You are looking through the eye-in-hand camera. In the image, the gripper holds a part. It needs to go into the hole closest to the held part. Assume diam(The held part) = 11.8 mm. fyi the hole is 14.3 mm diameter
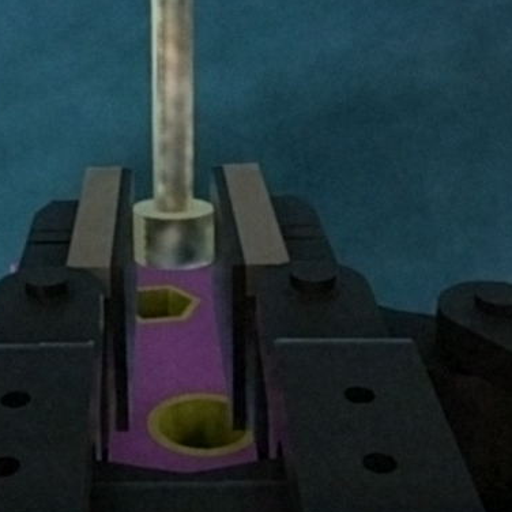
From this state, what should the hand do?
Swing the part's back end 6° to the near side, pivoting on its leading end. Shift the part 4.5 mm right and 5.2 mm to the far side. Then push it straight in.
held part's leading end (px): x=173, y=257
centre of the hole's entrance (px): x=203, y=423
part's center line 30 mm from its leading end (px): x=172, y=52
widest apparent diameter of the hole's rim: 91 px
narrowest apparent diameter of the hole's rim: 50 px
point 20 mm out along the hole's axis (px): x=203, y=309
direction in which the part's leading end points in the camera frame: [0.02, 0.98, 0.20]
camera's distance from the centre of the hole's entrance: 17.8 cm

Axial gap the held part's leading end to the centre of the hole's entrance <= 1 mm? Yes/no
no
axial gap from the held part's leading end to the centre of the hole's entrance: 30.8 mm
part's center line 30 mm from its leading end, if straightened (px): x=172, y=56
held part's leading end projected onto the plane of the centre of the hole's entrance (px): x=174, y=441
